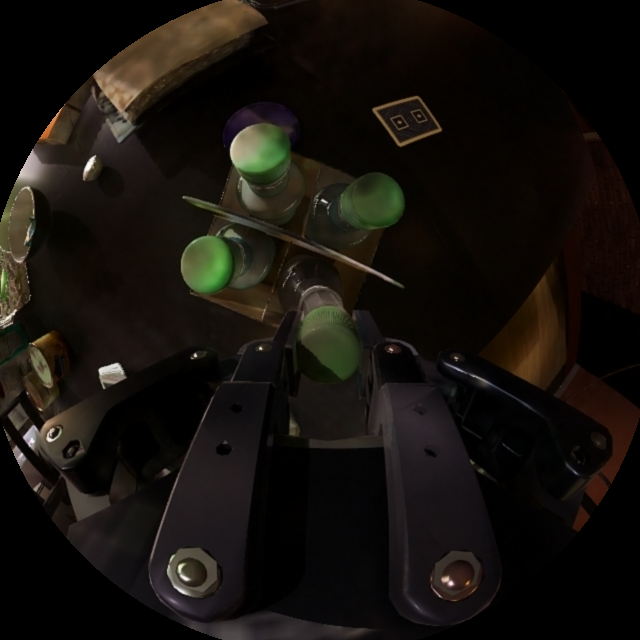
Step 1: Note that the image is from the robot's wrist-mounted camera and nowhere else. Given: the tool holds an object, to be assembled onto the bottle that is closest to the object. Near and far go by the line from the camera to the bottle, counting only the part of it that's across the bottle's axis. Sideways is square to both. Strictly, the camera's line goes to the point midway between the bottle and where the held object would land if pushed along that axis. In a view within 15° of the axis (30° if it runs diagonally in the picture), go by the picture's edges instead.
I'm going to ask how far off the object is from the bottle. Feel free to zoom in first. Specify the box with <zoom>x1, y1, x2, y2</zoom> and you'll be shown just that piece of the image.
<zoom>280, 280, 380, 380</zoom>
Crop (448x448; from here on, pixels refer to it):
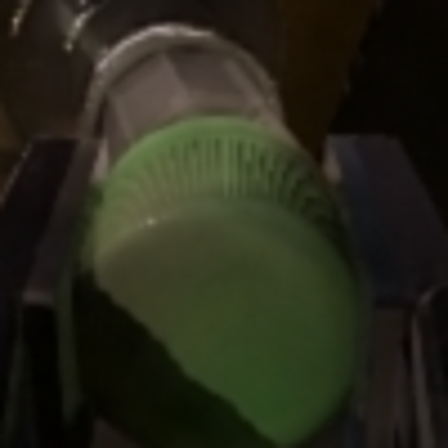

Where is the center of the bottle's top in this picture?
[211, 186]

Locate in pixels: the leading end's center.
[217, 235]

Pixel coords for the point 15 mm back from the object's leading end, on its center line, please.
[217, 303]

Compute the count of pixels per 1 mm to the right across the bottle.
9.9

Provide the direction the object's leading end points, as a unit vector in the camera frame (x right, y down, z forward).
[0.03, -0.34, 0.94]

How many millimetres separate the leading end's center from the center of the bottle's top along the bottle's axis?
2.7 mm

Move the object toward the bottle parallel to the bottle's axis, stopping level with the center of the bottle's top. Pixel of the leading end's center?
[212, 225]

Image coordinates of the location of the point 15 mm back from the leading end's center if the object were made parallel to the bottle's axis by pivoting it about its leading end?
[247, 300]

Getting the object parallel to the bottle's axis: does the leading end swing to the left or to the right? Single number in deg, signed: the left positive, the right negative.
+9

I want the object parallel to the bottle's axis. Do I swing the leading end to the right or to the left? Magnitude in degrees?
9° left

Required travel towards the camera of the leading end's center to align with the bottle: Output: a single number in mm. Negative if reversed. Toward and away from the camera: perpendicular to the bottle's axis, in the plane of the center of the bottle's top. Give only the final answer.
+4.0

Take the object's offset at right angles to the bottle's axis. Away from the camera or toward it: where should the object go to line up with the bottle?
Toward it
